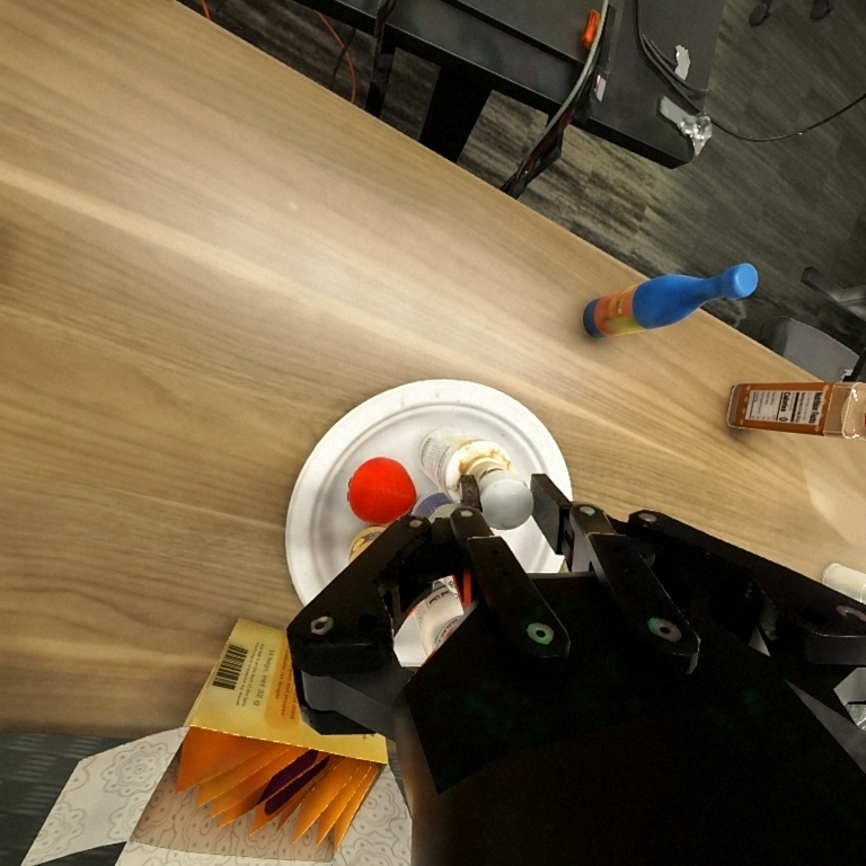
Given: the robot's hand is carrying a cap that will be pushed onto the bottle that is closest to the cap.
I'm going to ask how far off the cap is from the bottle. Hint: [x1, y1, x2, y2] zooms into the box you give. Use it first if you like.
[450, 430, 570, 550]
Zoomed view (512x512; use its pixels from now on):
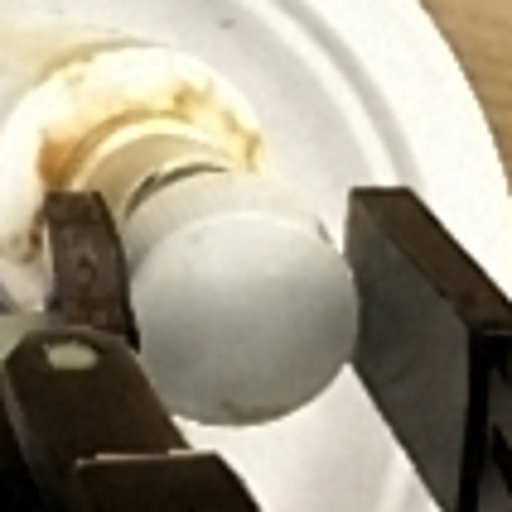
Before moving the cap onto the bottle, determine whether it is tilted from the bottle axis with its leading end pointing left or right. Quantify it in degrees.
Right, 13°
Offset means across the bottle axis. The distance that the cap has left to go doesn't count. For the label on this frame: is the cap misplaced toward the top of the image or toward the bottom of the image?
Bottom
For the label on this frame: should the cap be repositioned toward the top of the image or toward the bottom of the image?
Top
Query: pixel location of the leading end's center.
(219,278)
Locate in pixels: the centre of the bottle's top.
(195,241)
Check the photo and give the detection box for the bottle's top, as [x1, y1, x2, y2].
[111, 155, 277, 327]
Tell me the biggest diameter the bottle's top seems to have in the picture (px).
178 px
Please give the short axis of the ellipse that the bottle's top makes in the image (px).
159 px
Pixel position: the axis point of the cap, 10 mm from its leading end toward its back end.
(238,318)
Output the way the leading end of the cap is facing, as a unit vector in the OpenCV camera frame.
[-0.02, -0.27, 0.96]
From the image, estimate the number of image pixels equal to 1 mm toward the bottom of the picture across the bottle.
8.1
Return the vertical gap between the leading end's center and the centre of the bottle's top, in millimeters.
5 mm
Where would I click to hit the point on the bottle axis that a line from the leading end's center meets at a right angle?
(214,254)
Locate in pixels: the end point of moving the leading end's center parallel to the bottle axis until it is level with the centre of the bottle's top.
(199,264)
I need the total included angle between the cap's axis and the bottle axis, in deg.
15°
